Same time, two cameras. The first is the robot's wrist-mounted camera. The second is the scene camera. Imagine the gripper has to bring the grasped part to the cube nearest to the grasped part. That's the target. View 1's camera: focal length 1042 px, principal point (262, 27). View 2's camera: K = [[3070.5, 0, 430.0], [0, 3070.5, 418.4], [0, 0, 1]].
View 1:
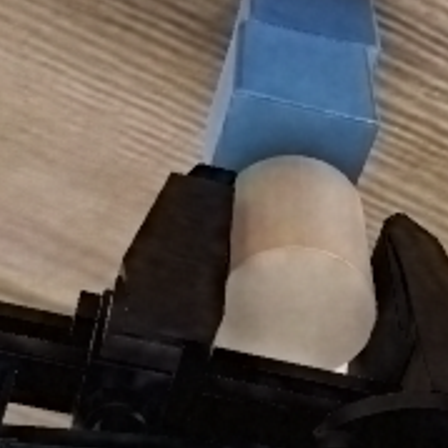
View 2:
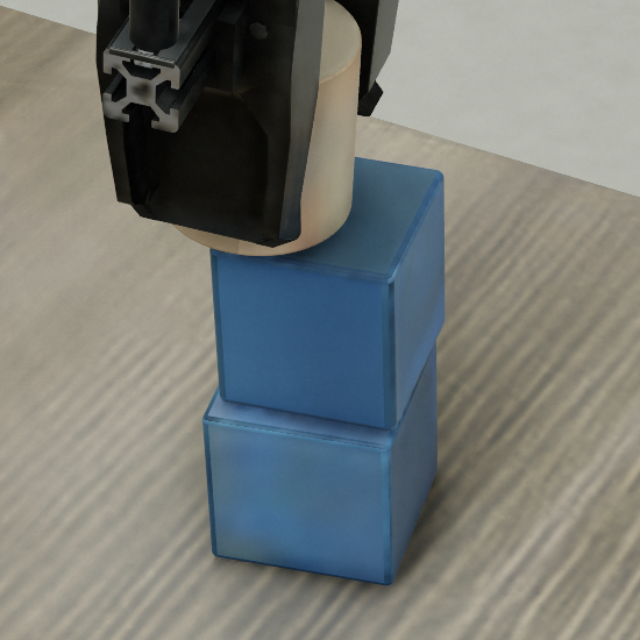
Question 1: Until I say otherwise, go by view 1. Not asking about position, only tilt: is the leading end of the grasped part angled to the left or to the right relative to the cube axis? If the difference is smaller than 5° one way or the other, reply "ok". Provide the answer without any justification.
ok
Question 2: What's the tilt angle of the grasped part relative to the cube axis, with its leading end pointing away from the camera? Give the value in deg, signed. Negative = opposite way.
4
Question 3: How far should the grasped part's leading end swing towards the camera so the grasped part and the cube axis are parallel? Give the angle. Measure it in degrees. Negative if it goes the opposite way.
4
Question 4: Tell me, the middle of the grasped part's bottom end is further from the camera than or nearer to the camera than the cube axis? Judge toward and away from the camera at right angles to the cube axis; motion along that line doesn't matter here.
further
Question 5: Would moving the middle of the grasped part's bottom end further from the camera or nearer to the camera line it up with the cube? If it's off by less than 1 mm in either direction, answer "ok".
nearer
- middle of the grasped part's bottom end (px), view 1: (290, 216)
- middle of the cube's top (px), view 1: (287, 166)
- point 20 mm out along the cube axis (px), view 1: (289, 233)
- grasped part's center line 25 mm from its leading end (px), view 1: (293, 298)
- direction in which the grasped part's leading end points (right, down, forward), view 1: [0.00, -0.42, 0.91]
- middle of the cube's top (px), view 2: (328, 207)
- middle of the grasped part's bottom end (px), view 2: (255, 199)
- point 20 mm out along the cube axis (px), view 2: (324, 96)
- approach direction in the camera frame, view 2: [0.01, 0.77, 0.64]
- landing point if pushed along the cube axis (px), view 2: (256, 209)
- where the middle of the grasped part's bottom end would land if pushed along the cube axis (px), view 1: (290, 210)
